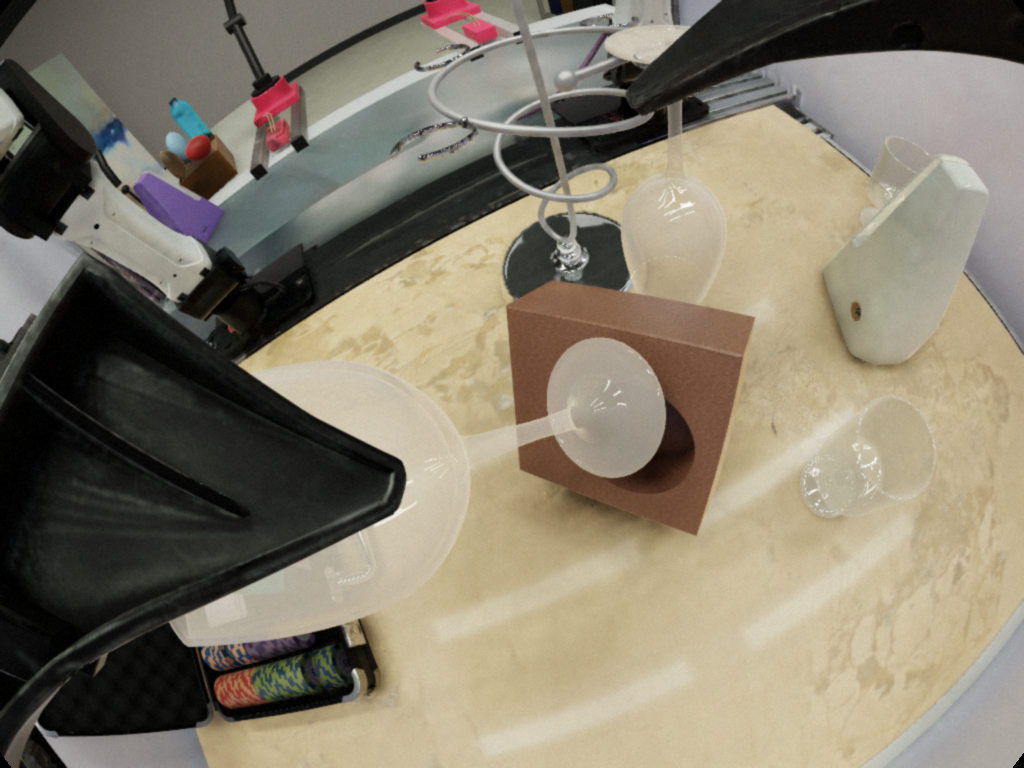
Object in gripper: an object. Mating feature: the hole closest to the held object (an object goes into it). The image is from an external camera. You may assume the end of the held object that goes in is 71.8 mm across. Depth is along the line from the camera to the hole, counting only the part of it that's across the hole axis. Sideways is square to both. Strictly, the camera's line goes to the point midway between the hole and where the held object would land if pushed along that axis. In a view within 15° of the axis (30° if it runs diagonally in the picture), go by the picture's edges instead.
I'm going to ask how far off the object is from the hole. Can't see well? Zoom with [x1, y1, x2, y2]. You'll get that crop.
[270, 160, 820, 710]
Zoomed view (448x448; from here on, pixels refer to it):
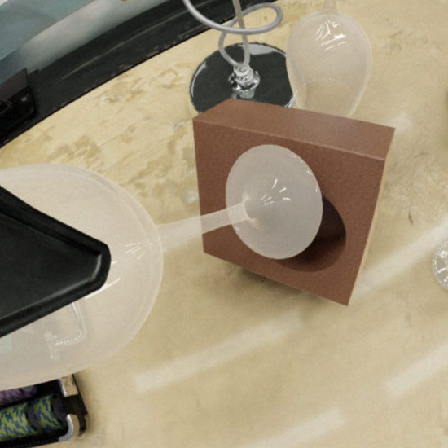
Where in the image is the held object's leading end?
(271, 202)
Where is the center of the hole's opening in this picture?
(294, 229)
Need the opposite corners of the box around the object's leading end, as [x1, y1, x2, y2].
[228, 145, 323, 257]
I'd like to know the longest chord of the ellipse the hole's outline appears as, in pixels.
107
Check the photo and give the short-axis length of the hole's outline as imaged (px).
81
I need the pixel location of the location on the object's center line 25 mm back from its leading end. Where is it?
(247, 210)
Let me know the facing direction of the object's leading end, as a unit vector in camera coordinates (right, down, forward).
[0.72, -0.13, 0.68]
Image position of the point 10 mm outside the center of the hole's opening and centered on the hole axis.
(288, 238)
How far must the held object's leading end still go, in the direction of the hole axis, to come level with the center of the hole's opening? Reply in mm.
16 mm
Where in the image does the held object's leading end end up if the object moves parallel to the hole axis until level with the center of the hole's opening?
(282, 190)
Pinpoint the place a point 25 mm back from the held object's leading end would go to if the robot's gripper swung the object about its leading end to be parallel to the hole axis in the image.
(253, 224)
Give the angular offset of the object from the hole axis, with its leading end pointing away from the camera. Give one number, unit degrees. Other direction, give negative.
10
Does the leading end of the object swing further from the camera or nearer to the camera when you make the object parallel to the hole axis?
Nearer
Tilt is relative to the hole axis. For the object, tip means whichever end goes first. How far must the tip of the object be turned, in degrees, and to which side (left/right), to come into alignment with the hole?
17 degrees, left
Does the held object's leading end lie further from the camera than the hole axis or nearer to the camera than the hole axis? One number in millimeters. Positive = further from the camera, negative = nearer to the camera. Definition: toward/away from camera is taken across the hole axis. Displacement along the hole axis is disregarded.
-22
